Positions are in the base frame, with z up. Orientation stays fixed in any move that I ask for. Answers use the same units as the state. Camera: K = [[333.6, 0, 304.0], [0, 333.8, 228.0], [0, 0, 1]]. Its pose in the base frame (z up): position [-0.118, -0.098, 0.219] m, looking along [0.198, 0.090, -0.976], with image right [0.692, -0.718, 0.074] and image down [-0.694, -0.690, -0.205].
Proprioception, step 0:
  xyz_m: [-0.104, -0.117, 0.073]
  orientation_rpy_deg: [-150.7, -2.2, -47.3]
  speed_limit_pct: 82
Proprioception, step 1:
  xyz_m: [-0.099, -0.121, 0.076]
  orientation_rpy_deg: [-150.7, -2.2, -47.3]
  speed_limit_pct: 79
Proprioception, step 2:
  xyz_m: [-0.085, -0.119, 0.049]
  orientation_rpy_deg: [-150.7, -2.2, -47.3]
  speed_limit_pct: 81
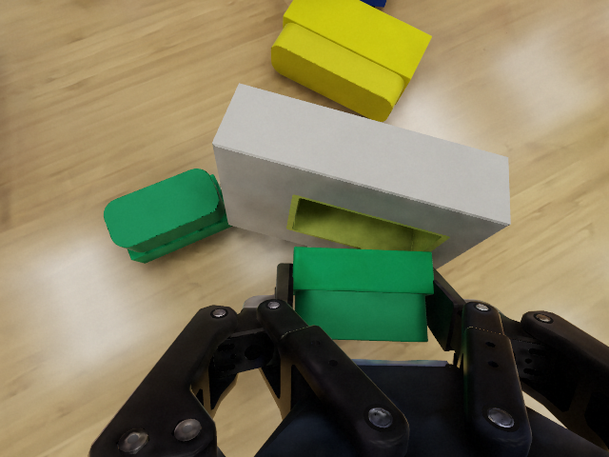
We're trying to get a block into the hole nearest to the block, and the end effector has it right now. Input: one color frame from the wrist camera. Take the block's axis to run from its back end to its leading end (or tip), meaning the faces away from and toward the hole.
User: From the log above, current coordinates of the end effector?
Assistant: [-0.085, -0.119, 0.049]
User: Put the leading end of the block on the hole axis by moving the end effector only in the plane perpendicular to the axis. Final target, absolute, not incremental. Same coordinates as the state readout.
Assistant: [-0.085, -0.117, 0.053]
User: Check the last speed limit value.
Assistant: 81%
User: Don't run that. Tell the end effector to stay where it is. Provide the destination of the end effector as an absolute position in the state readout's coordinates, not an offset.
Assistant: [-0.085, -0.119, 0.049]
